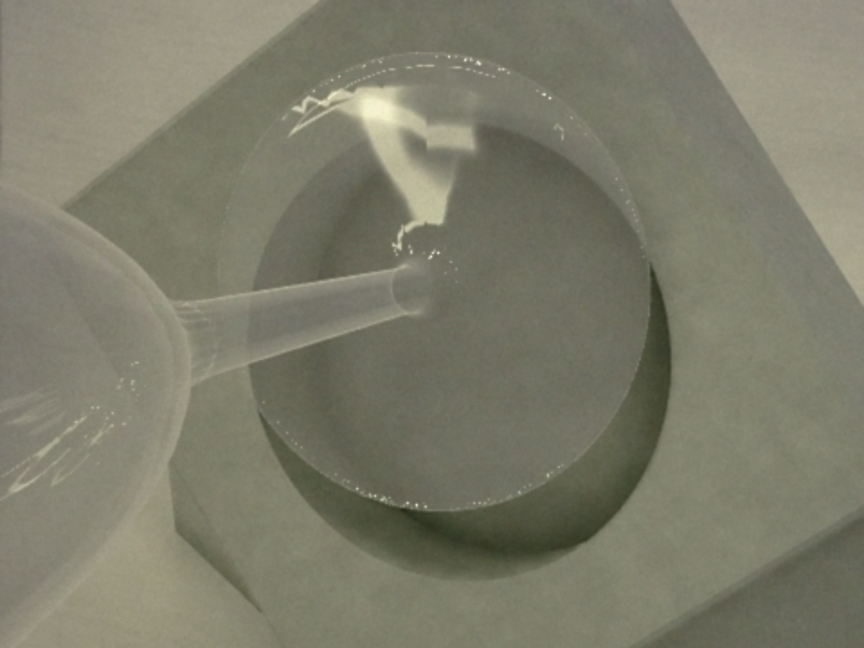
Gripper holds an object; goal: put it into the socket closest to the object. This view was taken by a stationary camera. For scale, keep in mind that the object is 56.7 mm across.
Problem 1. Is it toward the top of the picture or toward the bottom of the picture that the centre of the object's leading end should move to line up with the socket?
down
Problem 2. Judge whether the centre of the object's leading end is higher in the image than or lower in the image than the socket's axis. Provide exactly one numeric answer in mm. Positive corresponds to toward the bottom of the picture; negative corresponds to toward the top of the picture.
-9.2
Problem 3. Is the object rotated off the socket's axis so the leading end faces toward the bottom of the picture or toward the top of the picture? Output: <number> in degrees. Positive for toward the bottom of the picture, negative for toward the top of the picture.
-1
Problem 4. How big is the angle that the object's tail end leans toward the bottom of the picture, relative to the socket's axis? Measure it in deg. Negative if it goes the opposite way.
1
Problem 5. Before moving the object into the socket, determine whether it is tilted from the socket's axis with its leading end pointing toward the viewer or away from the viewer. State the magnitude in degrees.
away, 4°
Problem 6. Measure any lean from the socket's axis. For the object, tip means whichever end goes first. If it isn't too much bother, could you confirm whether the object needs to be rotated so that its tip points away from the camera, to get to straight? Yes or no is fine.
No
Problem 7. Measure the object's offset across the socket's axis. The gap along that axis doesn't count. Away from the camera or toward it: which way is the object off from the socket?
toward
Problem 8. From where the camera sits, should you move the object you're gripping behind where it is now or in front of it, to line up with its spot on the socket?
Behind
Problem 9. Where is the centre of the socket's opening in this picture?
[451, 354]
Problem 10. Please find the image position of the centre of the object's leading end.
[430, 284]
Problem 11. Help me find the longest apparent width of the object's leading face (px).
459 px
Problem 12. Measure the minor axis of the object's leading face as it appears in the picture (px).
426 px
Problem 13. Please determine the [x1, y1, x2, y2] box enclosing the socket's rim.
[247, 121, 671, 580]
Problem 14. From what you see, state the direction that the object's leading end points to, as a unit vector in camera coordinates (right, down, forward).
[0.28, -0.15, 0.95]
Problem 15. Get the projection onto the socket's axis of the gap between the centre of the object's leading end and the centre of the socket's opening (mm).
8.1 mm
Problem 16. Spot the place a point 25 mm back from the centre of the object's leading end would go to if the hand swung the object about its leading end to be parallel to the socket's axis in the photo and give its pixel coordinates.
[340, 302]
